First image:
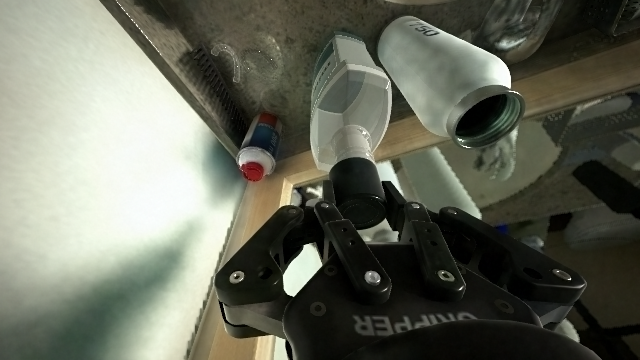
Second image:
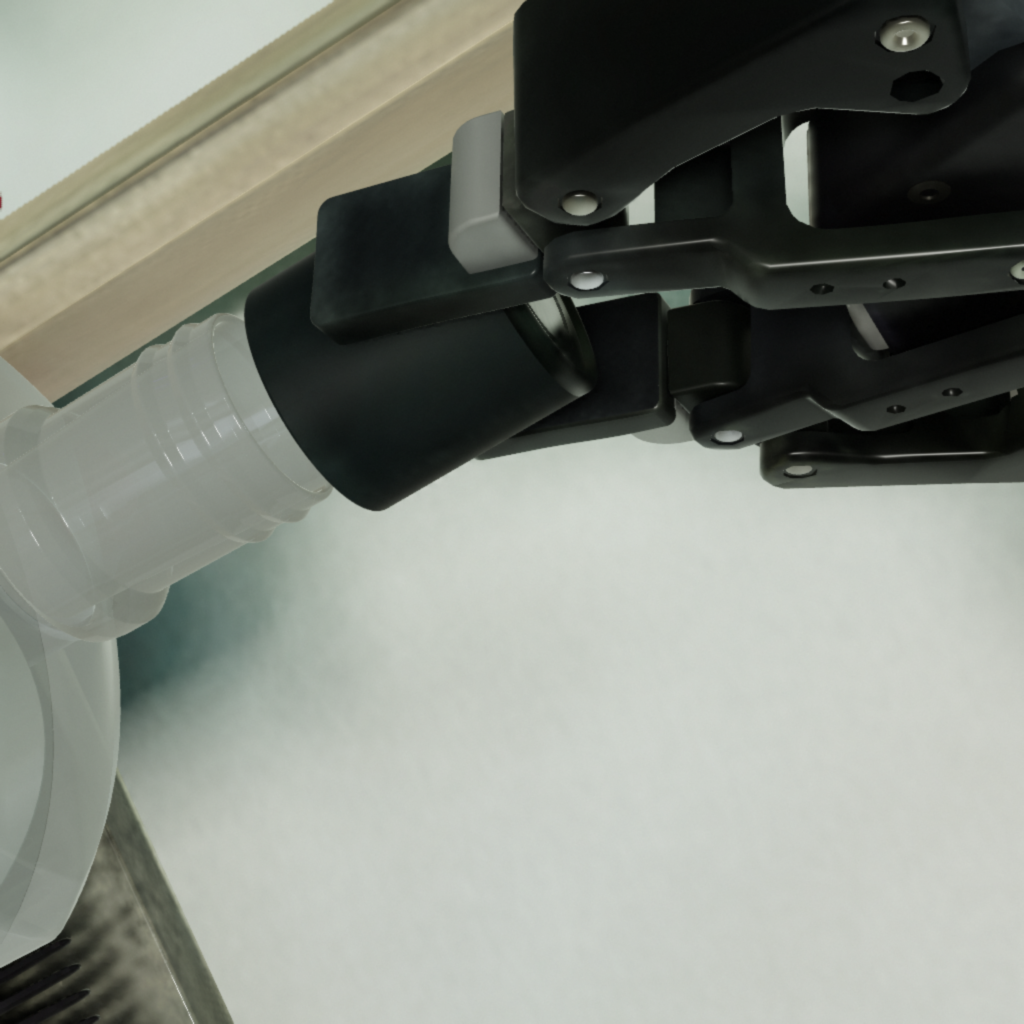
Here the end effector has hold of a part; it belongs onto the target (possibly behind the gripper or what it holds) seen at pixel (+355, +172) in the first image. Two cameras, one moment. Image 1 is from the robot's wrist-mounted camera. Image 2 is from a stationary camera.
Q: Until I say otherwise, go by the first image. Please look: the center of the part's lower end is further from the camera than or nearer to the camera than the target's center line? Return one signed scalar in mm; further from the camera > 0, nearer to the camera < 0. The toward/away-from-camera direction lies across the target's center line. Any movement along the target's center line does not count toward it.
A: -2
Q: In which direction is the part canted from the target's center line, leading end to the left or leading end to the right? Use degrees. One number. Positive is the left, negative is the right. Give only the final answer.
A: +0.4
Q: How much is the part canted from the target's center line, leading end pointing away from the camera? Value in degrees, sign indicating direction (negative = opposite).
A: +0.3
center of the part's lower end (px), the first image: x=352, y=176
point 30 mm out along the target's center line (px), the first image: x=360, y=198
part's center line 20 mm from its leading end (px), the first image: x=355, y=193
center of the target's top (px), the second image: x=275, y=404
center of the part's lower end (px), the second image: x=320, y=400
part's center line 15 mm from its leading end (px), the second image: x=397, y=354
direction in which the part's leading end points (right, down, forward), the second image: [-0.85, 0.46, 0.26]
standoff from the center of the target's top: 6 mm
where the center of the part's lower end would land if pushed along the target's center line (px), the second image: x=288, y=418
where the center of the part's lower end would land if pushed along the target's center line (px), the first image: x=351, y=171
